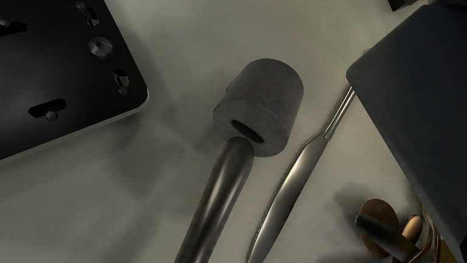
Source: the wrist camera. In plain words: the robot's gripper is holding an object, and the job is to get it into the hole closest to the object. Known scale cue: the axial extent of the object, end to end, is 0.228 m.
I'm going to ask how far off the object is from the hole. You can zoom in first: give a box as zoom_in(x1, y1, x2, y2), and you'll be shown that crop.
zoom_in(120, 90, 290, 260)
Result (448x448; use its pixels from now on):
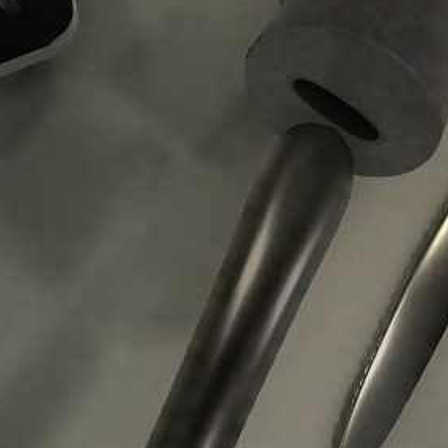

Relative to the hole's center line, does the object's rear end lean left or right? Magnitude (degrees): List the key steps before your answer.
Leading end at [328, 131]
30 mm back along its center line: [266, 278]
If it were straight, that would be at [255, 272]
The difference has a component of 12.2 px right
At about 6.51 px/mm, that's 12.2 / 6.51 = 1.9 mm
Its rear end leans asin(1.9 / 30) = 4° that way, so its leading end points left
=> Right, 4°

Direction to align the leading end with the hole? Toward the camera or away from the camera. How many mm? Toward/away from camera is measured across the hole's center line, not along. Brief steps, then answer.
Leading end at [328, 131], hole at [335, 110]
Gap along the axis ≈ 3.1 mm
Pushed straight in, it lands at [334, 119]
Its miss has a component of 8.6 px away from the camera
Scale that way ≈ 3.22 px/mm
Offset = 8.6 / 3.22 = 2.7 mm
=> Toward, 2.7 mm

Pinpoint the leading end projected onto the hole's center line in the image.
[329, 122]
